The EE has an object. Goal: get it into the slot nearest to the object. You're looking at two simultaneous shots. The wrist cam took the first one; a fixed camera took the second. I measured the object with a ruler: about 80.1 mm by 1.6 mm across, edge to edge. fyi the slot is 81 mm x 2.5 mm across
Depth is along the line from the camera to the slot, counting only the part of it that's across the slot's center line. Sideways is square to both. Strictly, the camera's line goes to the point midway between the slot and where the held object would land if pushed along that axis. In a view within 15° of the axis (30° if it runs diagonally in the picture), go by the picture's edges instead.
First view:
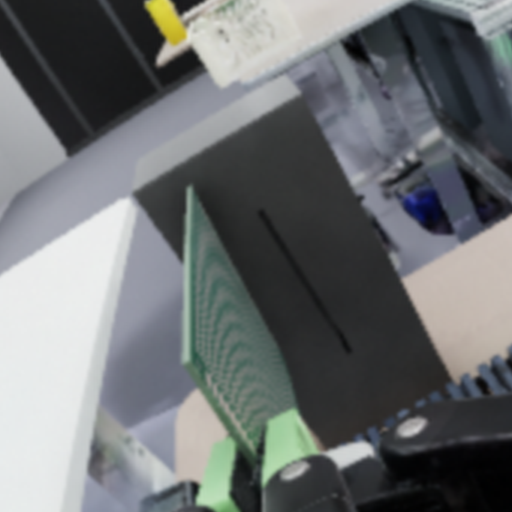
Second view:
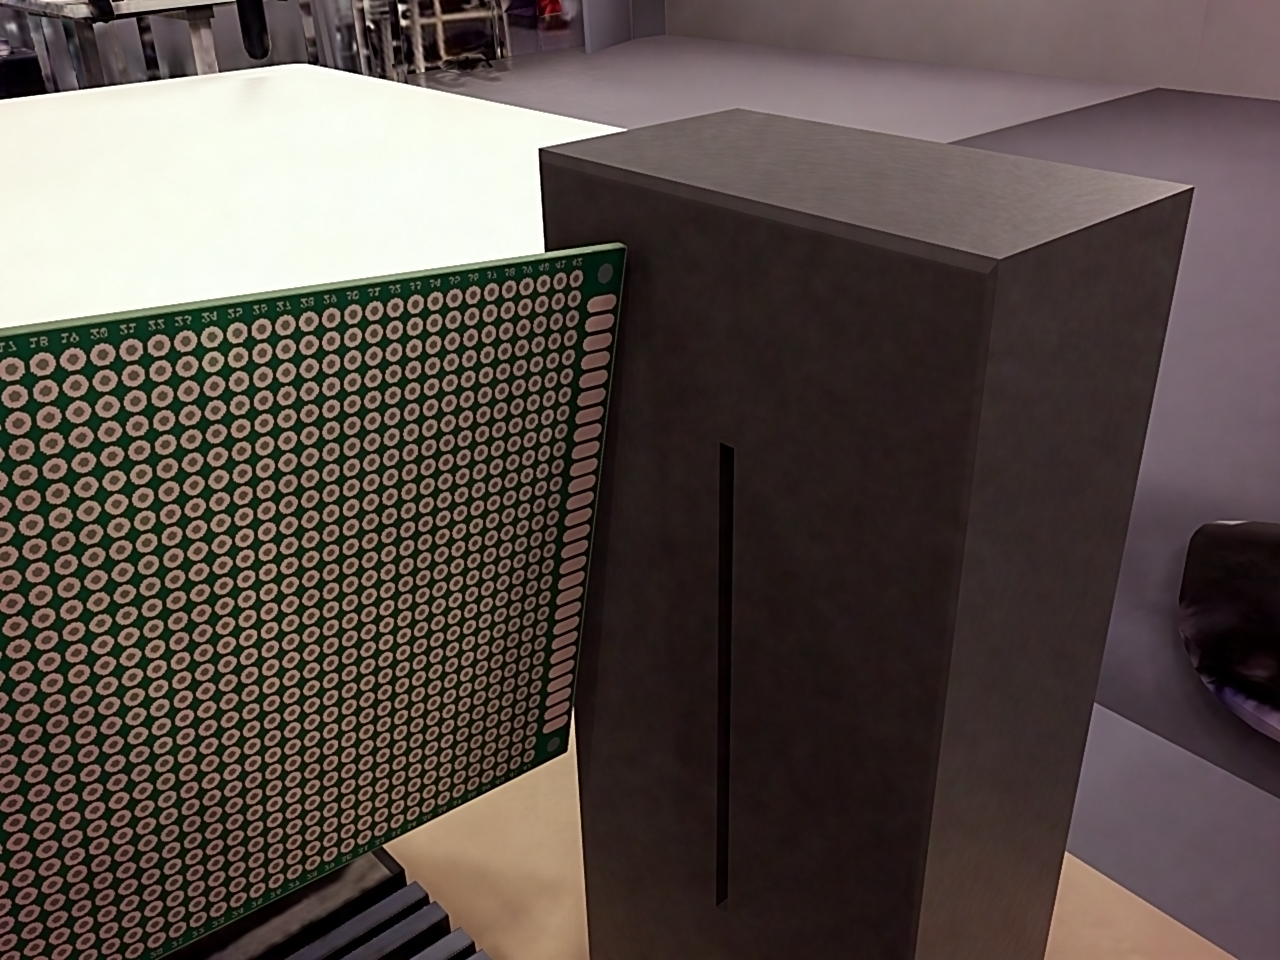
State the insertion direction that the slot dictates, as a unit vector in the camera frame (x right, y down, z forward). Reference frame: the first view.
[-0.17, -0.38, 0.91]
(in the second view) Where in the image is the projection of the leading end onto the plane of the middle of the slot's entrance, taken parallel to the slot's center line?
[625, 509]
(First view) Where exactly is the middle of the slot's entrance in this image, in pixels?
[309, 288]
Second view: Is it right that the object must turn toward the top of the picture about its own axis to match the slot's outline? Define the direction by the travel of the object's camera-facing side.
Yes
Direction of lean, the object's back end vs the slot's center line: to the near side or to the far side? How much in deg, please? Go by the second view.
Near side, 6°
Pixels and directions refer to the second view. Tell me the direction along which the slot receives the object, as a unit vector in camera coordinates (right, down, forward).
[0.75, -0.32, 0.58]
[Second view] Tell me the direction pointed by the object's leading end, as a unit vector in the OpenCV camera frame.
[0.72, -0.23, 0.65]
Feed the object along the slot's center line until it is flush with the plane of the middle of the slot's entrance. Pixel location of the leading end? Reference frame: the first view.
[236, 270]
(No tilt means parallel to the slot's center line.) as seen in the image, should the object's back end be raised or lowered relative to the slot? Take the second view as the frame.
it should be lowered.
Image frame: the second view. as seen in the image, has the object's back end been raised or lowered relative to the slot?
it's been raised.
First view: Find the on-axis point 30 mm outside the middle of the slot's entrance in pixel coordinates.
[325, 330]
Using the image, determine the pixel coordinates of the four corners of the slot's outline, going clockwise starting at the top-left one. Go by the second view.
[719, 442], [734, 448], [727, 916], [716, 907]
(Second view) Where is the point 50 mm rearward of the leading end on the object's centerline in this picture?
[255, 640]
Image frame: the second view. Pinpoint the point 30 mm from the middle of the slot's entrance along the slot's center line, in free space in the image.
[554, 809]
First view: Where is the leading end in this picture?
[238, 278]
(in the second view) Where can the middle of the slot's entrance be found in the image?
[723, 705]
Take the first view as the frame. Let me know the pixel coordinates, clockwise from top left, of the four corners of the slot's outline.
[256, 211], [262, 208], [353, 351], [348, 354]
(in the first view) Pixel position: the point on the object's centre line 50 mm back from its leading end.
[250, 342]
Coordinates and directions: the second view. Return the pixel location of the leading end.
[591, 524]
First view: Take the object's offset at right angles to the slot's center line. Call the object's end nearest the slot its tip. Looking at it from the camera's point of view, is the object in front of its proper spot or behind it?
front
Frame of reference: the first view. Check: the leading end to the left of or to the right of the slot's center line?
Left
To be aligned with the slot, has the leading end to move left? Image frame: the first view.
No
